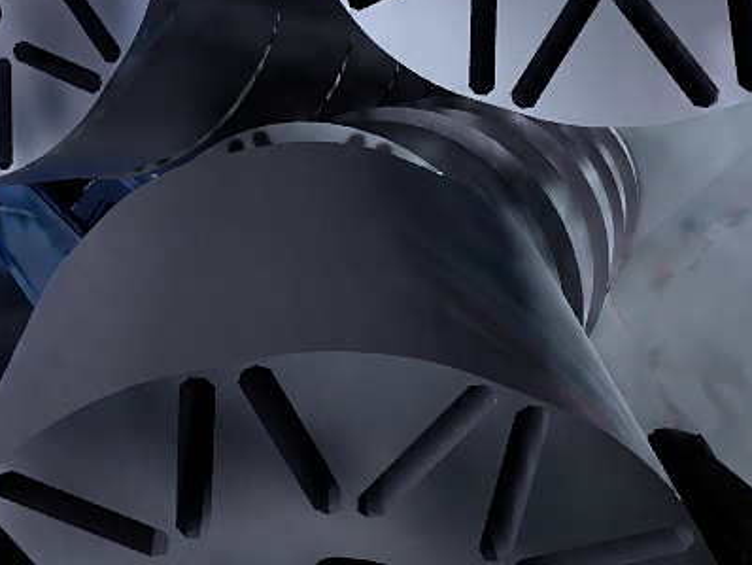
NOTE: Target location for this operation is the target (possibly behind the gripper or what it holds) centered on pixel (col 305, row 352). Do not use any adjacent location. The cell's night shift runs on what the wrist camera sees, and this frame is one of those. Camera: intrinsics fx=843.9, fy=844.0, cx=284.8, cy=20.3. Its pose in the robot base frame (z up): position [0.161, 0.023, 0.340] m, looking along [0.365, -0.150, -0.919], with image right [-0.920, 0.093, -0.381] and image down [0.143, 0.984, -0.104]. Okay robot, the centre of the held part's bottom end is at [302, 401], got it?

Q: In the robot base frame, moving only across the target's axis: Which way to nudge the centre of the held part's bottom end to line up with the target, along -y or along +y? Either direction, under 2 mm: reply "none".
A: none
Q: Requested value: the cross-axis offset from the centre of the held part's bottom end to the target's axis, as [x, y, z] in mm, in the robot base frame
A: [8.4, -0.6, 0.0]
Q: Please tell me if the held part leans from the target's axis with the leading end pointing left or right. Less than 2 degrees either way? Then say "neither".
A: left
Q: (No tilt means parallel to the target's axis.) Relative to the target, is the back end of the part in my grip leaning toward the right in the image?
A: Yes
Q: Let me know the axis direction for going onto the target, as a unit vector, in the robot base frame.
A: [0.00, 0.00, -1.00]
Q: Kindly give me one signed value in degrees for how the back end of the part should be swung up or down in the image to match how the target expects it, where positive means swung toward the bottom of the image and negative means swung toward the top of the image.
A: -21.2°
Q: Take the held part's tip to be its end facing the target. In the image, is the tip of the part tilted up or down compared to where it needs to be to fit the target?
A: up
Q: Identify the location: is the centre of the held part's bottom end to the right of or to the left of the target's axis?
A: right
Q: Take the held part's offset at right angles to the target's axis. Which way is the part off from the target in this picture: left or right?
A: right
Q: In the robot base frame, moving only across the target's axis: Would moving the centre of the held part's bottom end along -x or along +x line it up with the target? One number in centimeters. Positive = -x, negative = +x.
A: -0.8
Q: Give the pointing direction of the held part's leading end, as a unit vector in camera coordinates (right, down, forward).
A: [-0.01, -0.26, 0.97]
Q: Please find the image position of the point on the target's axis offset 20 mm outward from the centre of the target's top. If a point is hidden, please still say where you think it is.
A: [254, 389]
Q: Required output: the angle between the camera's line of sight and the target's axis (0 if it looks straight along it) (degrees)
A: 25.7
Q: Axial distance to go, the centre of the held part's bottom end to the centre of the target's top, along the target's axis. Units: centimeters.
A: 2.3 cm
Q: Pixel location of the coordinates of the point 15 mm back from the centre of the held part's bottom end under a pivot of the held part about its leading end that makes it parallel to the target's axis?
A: [256, 440]
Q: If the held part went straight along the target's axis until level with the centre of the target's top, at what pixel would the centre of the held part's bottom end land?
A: [355, 356]
